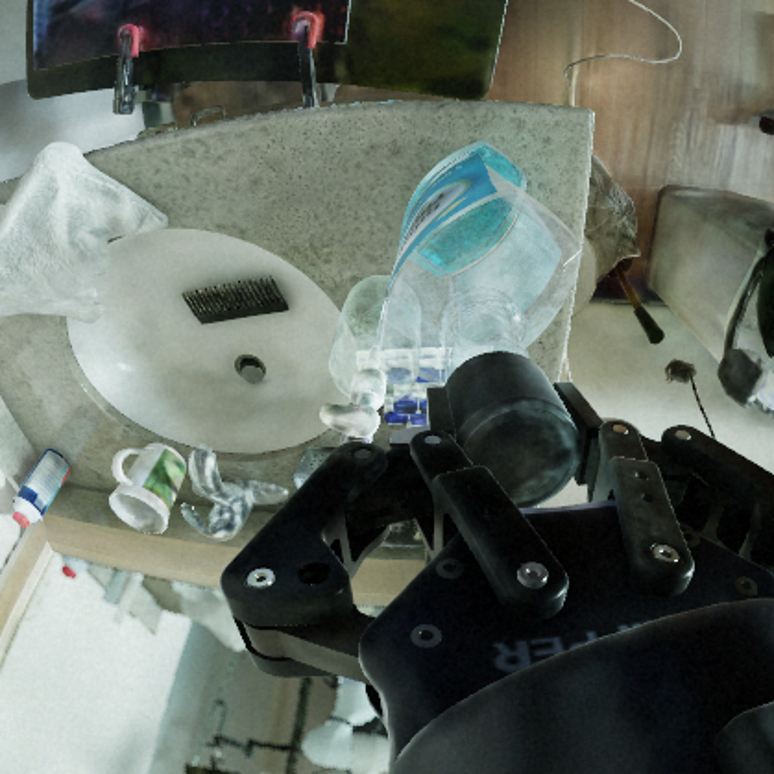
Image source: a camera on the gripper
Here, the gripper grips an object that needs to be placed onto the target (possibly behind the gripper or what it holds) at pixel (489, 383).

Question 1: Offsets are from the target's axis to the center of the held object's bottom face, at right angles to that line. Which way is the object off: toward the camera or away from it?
Toward the camera, 2.6 mm.
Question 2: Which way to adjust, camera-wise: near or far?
Far.
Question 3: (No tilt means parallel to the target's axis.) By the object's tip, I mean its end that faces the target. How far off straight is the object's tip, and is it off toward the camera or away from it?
15°, away from the camera
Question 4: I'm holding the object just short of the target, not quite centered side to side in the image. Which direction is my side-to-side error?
Rightward.
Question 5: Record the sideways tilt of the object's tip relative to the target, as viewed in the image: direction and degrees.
Left, 6°
